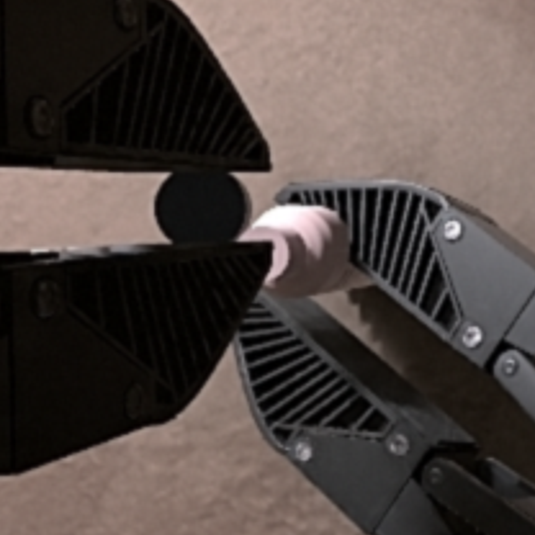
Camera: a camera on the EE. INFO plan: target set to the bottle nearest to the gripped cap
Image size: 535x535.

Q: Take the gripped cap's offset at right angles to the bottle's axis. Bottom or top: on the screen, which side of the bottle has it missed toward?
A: top
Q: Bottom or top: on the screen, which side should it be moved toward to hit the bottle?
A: bottom
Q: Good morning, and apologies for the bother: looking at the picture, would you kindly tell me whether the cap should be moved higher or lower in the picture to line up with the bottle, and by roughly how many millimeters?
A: Lower, by 9 mm
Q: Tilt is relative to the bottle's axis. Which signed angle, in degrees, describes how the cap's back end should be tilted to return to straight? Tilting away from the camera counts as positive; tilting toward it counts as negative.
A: +17°
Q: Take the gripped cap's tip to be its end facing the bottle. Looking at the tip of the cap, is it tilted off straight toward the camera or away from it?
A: Away
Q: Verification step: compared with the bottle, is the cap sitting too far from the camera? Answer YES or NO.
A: YES
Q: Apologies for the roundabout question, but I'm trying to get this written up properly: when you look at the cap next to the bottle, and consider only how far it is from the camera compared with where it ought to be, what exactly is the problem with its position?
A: It's too far from the camera
